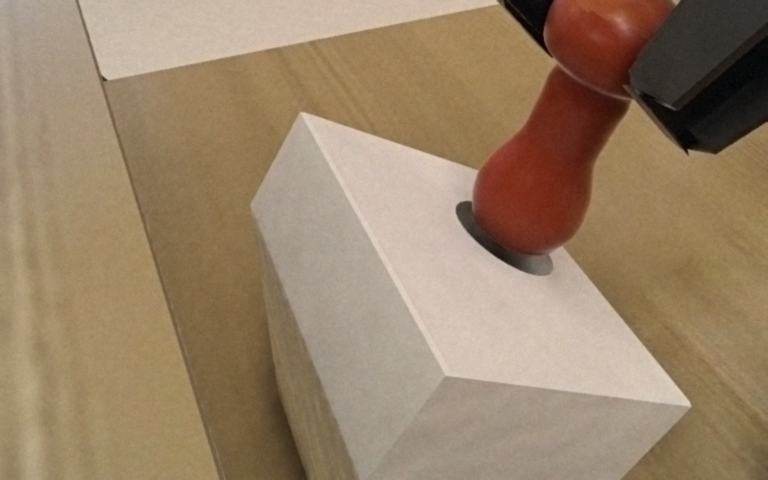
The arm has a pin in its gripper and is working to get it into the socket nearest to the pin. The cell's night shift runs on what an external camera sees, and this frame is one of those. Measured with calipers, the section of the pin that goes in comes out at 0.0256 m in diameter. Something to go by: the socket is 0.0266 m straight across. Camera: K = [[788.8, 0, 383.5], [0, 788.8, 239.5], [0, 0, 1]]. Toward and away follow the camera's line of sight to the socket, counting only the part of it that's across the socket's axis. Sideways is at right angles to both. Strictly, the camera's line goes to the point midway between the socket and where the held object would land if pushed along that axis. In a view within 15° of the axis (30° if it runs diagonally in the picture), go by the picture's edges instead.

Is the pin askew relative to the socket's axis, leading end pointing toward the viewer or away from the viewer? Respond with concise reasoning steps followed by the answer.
If it were straight, the pin would be seen about 71° from end-on
It's seen about 57° from end-on
Its back end leans 71 - 57 = 14° toward the viewer, so its leading end points away from the viewer
Final answer: Away
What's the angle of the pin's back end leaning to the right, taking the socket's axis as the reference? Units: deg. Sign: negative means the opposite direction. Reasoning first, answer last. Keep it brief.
Leading end at (515, 223)
50 mm back along its center line: (623, 28)
If it were straight, that would be at (655, 31)
The difference has a component of 27.2 px to the left
At about 5.17 px/mm, that's 27.2 / 5.17 = 5.3 mm
Its back end leans asin(5.3 / 50) = 6° that way, so its leading end points to the right
Final answer: -6
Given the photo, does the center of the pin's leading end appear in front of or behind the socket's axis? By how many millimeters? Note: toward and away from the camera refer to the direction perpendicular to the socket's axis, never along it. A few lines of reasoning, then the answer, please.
Leading end at (515, 223), socket at (504, 237)
Gap along the axis ≈ 4.3 mm
Pushed straight in, it lands at (505, 237)
Its miss has a component of 0.1 px toward the viewer
Scale that way ≈ 1.5 px/mm
Offset = 0.1 / 1.5 = 0.1 mm
Final answer: In front, 0.1 mm
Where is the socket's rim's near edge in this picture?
(492, 254)
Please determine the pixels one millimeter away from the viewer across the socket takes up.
1.5
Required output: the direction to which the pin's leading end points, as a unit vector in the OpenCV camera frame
[-0.30, 0.72, 0.62]
